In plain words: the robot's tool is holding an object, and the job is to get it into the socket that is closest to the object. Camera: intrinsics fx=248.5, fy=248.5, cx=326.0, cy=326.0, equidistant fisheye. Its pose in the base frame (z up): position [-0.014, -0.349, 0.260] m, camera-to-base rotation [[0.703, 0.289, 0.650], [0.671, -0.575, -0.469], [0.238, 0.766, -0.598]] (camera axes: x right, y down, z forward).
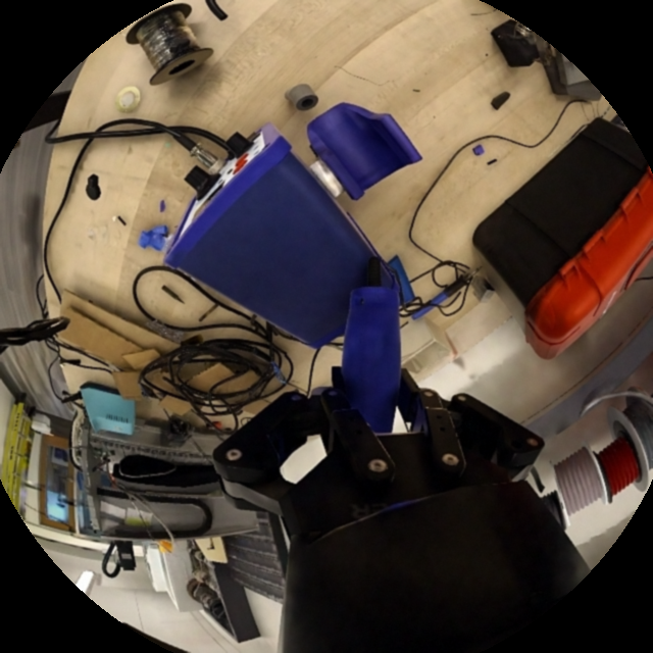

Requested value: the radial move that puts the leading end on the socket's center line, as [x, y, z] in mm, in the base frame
[-0.3, 8.5, 4.1]

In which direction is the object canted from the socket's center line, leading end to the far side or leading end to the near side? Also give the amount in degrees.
21° to the far side

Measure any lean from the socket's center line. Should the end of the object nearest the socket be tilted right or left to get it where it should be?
left

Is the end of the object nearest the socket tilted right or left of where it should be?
right

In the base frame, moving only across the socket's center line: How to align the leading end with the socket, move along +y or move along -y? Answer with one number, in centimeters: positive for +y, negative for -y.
0.85

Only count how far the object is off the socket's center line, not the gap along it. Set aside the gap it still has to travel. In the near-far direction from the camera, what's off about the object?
It's too far from the camera.

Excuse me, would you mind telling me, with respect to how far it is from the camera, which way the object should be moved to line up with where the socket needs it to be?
Nearer the camera

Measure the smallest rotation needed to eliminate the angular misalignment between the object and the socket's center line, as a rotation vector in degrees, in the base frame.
[-9, 22, 18]

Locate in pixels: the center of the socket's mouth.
[307, 103]

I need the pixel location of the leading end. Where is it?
[374, 257]

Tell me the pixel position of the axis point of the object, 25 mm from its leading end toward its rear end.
[373, 294]

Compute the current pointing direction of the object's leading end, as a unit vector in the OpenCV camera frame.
[0.06, -0.99, 0.08]

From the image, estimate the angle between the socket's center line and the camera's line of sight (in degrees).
49

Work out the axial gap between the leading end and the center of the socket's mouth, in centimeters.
13.31

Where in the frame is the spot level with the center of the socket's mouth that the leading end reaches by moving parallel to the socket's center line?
[299, 110]

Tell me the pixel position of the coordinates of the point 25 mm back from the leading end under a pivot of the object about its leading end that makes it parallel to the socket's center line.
[388, 292]

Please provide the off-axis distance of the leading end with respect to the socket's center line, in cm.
0.94
